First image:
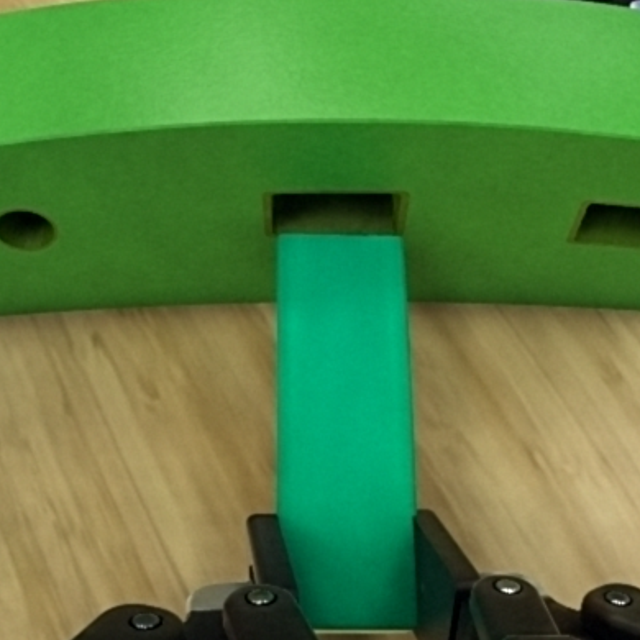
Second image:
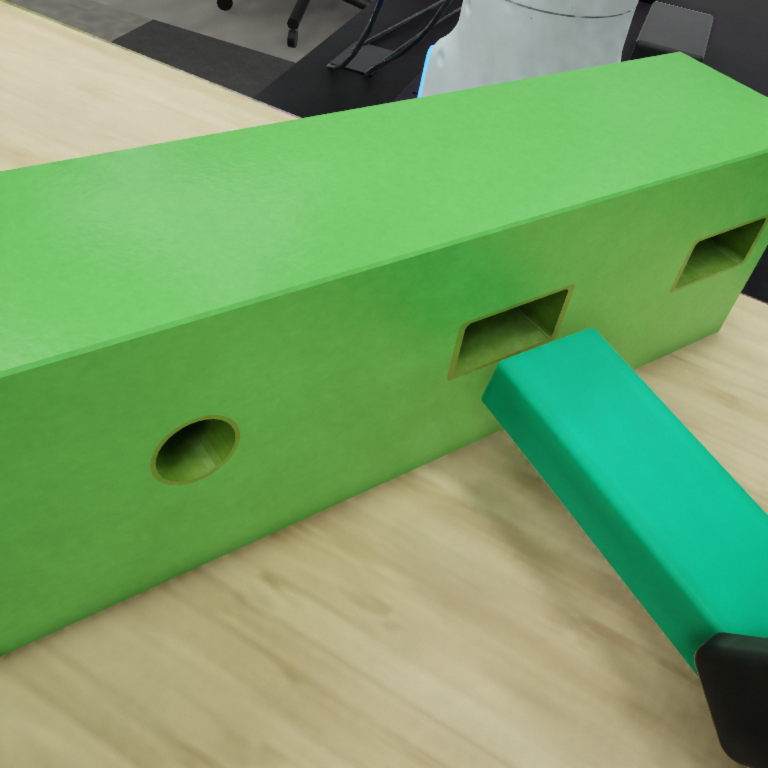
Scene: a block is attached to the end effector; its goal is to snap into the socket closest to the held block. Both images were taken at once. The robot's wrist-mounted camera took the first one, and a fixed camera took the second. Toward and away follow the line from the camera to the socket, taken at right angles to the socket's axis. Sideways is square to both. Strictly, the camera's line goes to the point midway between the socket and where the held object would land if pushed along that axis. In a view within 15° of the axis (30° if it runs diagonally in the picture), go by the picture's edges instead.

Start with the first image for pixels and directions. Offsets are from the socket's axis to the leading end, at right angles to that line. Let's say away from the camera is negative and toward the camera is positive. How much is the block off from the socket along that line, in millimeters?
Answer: -1.9 mm
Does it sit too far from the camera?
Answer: Yes.
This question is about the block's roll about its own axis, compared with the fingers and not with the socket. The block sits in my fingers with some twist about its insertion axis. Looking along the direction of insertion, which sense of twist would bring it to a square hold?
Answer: Clockwise
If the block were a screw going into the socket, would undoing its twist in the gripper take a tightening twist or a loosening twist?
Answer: It would take a tightening twist of 6 degrees.
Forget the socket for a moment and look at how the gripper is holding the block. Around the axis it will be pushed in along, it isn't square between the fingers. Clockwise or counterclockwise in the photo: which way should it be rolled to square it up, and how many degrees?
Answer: clockwise, 6 degrees
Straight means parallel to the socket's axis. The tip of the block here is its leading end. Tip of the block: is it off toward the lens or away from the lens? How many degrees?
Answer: Toward the lens, 7°
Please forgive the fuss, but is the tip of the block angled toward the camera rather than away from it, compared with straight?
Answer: Yes
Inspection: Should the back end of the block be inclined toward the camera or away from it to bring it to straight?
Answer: The back end should be inclined 7° toward the camera.
